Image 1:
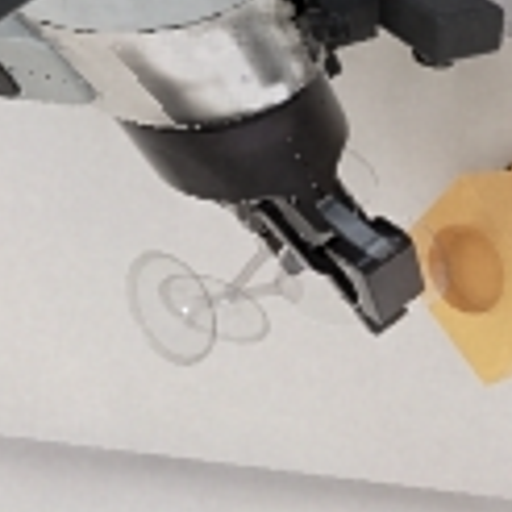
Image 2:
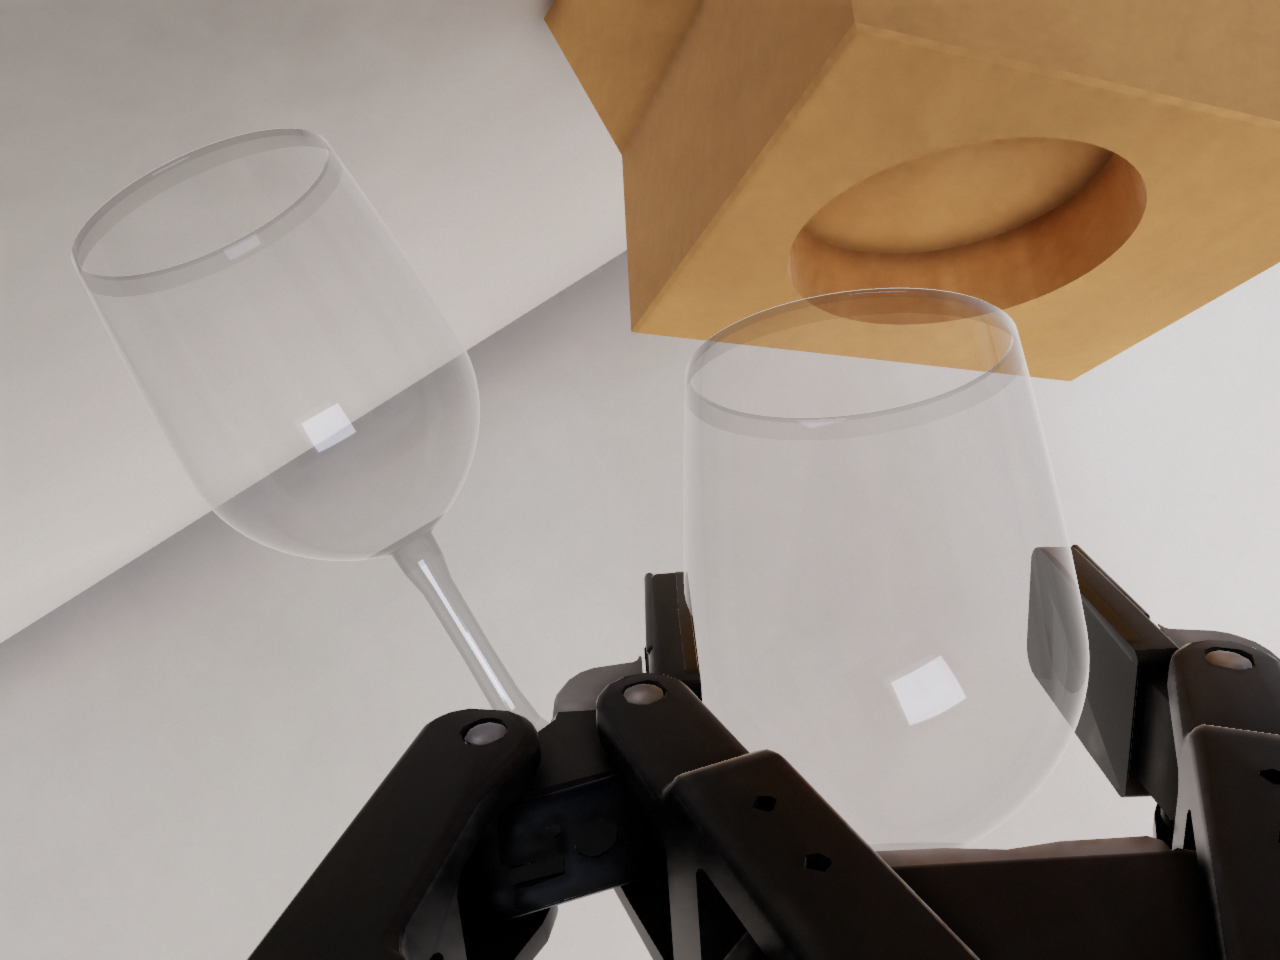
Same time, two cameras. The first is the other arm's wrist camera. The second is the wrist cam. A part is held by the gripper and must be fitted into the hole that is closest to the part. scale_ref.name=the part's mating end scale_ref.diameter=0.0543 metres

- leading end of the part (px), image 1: (414, 260)
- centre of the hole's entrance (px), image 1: (465, 269)
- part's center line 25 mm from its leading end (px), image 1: (375, 268)
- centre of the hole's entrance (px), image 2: (959, 245)
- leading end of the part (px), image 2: (846, 361)
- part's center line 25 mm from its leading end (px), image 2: (863, 512)
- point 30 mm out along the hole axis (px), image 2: (988, 417)
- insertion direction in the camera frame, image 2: [-0.05, -0.95, 0.32]
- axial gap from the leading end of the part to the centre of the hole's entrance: 17.6 mm
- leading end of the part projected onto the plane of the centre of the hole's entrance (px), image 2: (834, 265)
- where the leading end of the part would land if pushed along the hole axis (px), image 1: (439, 256)

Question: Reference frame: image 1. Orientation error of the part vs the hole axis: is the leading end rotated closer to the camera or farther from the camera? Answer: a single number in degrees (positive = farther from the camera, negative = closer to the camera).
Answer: -1

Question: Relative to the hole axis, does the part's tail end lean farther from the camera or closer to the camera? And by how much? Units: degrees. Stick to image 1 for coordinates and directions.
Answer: 1° farther

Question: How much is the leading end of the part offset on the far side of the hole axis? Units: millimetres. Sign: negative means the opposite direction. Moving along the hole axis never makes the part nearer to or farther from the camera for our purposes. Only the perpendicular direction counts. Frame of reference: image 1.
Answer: 17.1

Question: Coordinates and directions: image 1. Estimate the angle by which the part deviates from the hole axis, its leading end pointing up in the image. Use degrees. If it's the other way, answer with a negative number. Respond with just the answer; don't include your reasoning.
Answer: 1

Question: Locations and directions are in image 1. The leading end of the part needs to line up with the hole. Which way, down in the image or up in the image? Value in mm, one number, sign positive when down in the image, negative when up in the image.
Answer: 10.4

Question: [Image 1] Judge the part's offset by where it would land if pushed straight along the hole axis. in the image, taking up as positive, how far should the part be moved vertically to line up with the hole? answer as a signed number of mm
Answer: -10.4 mm
